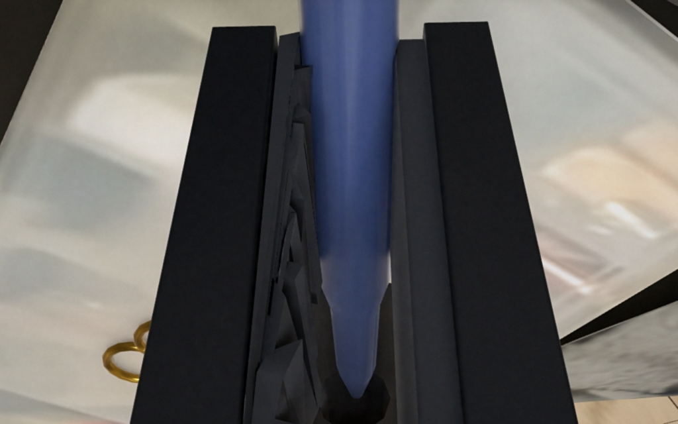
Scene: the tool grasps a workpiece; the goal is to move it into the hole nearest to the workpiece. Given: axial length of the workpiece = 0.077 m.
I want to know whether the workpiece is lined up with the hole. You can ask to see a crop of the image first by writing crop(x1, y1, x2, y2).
crop(190, 144, 470, 424)
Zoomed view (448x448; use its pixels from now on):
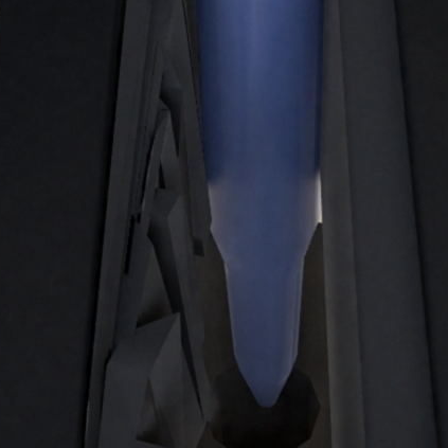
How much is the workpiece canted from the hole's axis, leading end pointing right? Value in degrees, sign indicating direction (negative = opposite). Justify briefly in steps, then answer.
Leading end at (266, 398)
30 mm back along its center line: (262, 187)
If it were straight, that would be at (258, 211)
The difference has a component of 5.6 px right
At about 12.31 px/mm, that's 5.6 / 12.31 = 0.5 mm
Its tail end leans asin(0.5 / 30) = 1° that way, so its leading end points left
So: -1
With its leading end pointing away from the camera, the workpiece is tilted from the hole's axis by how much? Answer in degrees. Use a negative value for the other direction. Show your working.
If it were straight, the workpiece would be seen about 29° from end-on
It's seen about 34° from end-on
Its tail end leans 34 - 29 = 5° farther from the camera, so its leading end points closer to the camera
So: -5
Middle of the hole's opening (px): (262, 406)
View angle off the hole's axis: 29°
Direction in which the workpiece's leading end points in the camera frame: [0.03, 0.75, 0.66]
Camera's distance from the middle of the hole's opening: 11.7 cm
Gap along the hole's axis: 1.9 mm
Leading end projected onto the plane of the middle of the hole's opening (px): (267, 408)
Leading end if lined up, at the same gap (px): (261, 397)
